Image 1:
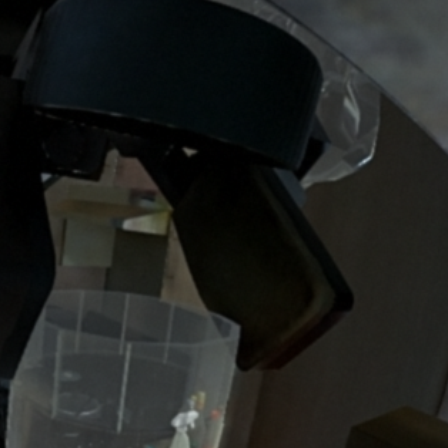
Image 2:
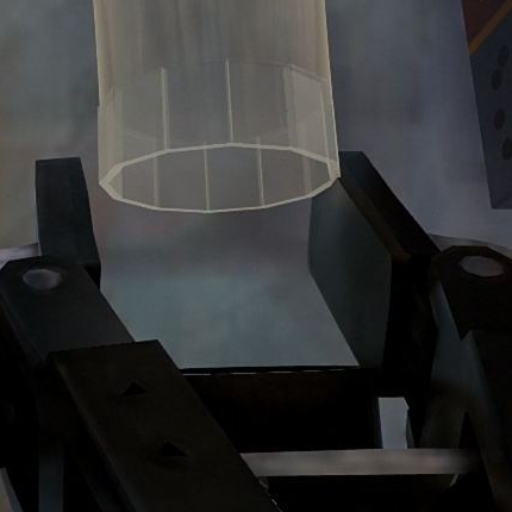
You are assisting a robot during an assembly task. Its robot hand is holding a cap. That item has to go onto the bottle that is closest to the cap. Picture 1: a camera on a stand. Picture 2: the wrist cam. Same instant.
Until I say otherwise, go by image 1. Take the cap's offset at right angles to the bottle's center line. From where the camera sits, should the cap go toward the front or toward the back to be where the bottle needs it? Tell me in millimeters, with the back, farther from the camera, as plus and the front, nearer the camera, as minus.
+2.1 mm
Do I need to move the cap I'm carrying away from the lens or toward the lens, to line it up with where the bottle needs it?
I need to move it away from the lens.
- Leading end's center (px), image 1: (159, 136)
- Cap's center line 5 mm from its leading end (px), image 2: (227, 405)
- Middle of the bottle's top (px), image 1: (128, 311)
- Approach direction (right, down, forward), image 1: [-0.14, 0.96, 0.23]
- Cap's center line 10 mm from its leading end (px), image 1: (176, 72)
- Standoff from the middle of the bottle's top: 26.9 mm
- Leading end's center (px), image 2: (225, 368)
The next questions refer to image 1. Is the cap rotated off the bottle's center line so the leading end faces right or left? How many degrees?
5° left
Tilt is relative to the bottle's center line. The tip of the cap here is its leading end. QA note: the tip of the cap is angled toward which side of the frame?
Left
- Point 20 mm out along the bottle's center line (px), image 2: (226, 317)
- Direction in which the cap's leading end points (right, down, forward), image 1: [-0.23, 0.92, 0.32]
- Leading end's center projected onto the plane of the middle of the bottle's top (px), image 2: (215, 186)
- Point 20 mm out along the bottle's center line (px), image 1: (145, 182)
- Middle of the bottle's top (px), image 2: (218, 182)
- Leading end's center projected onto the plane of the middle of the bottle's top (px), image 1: (134, 315)
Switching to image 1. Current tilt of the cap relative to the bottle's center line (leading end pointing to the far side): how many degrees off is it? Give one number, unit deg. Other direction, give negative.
+6
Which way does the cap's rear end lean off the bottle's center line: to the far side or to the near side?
Near side
